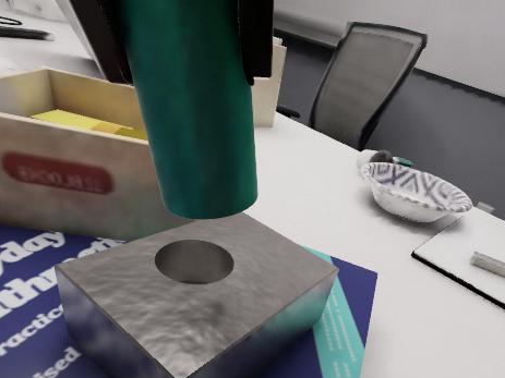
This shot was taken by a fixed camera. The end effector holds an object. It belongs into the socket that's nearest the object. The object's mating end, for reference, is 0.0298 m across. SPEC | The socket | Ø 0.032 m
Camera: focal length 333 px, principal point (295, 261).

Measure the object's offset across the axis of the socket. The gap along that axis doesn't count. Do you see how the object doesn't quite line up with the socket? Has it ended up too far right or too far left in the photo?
It's ended up too far right.

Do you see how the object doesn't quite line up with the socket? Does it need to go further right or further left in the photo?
It needs to go further left.

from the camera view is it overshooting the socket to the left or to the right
to the right

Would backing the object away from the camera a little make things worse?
No

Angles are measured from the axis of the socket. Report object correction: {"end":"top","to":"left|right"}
{"end":"top","to":"right"}

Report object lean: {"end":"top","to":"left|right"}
{"end":"top","to":"left"}
